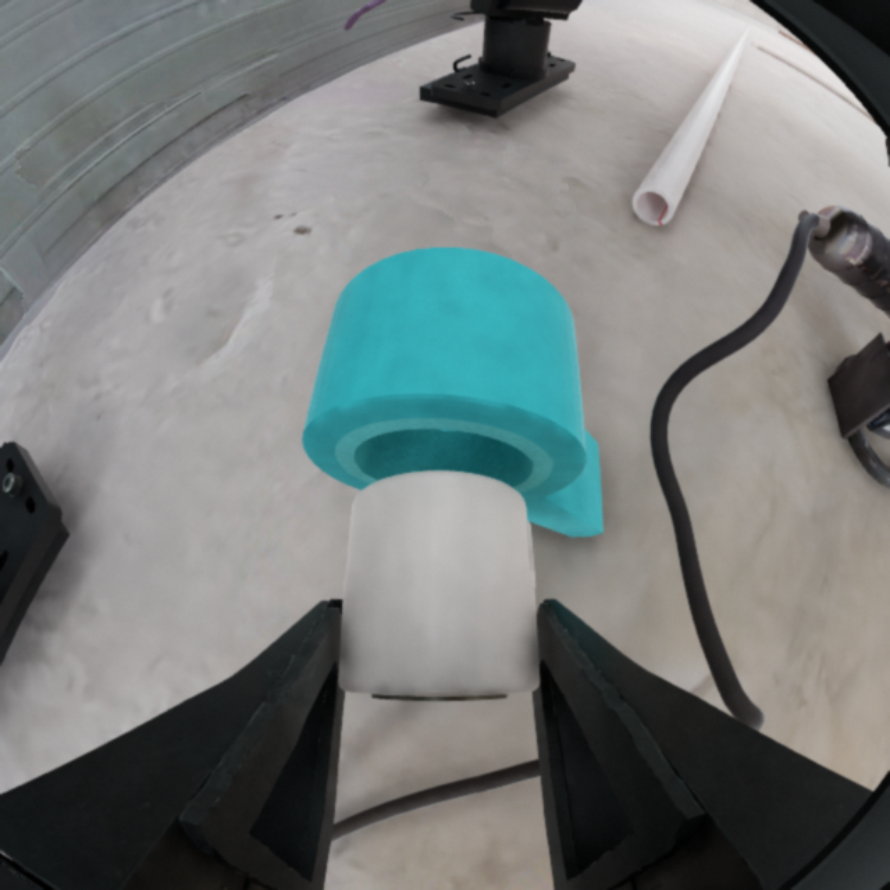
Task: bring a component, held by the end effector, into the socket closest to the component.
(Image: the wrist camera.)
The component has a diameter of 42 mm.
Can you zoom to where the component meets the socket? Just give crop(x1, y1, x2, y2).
crop(190, 410, 630, 850)
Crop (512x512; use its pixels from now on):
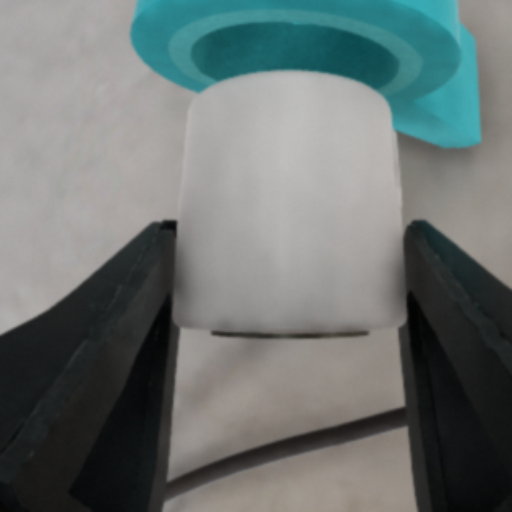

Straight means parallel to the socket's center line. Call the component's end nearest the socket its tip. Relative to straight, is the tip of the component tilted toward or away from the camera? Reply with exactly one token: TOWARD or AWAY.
AWAY

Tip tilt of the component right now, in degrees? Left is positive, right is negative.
+4.0°

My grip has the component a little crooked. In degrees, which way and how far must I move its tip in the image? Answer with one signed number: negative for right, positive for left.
-4.0°

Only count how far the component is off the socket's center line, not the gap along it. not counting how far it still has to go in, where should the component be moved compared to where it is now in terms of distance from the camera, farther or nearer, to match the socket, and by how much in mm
farther, 3 mm

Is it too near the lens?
Yes
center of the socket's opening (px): [293, 67]
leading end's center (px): [289, 115]
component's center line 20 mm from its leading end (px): [289, 210]
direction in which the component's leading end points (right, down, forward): [0.00, -0.85, 0.53]
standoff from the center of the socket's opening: 12 mm
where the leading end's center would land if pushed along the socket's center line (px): [293, 63]
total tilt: 9.1 degrees
